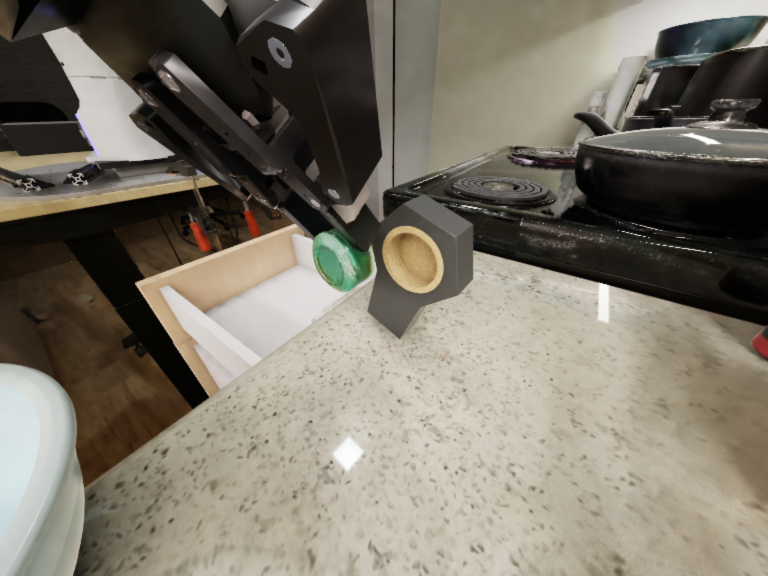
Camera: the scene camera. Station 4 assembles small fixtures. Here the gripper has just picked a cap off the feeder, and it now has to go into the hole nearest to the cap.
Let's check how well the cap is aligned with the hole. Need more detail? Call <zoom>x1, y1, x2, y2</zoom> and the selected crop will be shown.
<zoom>260, 130, 440, 310</zoom>
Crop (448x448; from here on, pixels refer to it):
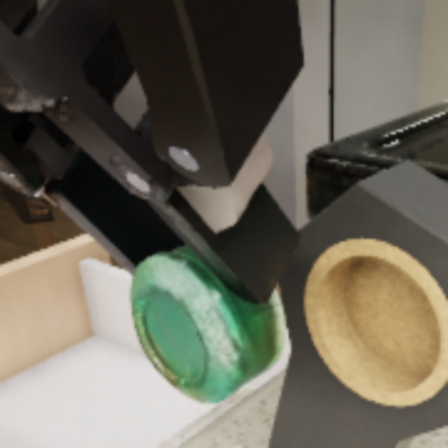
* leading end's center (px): (233, 306)
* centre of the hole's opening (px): (374, 327)
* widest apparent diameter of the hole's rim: 147 px
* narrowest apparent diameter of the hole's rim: 111 px
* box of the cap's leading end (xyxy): [183, 236, 287, 371]
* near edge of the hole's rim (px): (429, 298)
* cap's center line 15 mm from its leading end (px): (192, 328)
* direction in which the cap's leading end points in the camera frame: [0.63, -0.45, 0.64]
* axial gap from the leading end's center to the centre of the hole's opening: 27 mm
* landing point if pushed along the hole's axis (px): (294, 273)

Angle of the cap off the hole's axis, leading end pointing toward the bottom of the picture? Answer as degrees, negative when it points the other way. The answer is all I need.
0.6

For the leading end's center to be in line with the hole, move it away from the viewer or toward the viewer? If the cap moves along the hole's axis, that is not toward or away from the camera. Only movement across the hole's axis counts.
toward

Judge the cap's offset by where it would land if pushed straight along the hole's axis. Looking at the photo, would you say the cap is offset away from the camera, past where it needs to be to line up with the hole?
Yes
